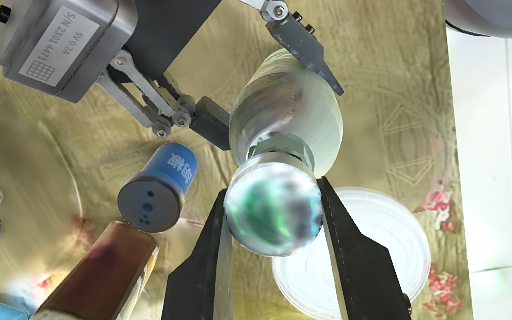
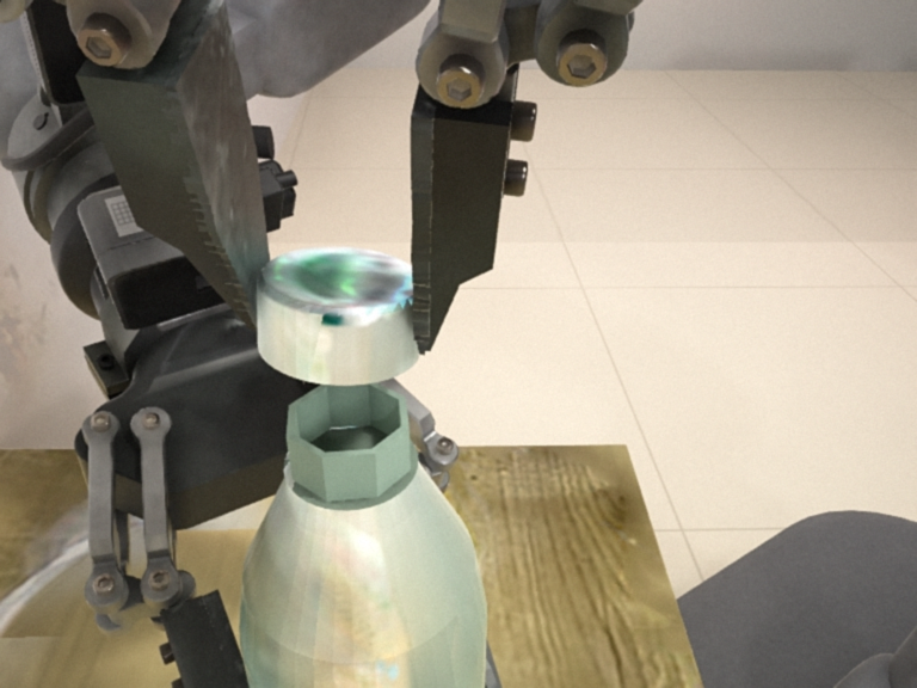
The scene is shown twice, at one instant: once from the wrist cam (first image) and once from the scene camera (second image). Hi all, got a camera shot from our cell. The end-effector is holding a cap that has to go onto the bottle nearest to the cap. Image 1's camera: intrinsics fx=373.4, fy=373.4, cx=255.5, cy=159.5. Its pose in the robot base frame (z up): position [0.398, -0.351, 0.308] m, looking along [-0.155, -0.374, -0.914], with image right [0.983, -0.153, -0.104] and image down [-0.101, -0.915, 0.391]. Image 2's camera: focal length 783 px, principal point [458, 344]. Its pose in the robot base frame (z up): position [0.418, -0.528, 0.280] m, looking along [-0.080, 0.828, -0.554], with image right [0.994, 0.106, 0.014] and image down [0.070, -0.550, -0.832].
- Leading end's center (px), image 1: [274, 195]
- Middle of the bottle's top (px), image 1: [278, 176]
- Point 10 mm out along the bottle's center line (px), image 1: [276, 188]
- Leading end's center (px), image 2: [340, 346]
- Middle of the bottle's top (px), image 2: [347, 415]
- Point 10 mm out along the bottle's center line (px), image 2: [344, 374]
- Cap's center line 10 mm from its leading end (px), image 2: [342, 297]
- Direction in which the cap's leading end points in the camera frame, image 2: [-0.10, 0.89, 0.45]
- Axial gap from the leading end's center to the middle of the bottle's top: 16.0 mm
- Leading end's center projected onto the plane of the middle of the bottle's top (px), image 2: [346, 413]
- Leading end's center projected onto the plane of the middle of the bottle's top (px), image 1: [276, 175]

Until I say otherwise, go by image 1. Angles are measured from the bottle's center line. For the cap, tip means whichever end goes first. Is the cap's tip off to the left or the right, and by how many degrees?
The left, 2°

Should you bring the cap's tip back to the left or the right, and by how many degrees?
The right, 2°

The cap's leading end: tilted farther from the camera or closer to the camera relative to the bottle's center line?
Farther

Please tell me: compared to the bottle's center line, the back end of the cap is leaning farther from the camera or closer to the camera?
Closer

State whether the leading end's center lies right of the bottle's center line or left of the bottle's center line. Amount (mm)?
0.6 mm left
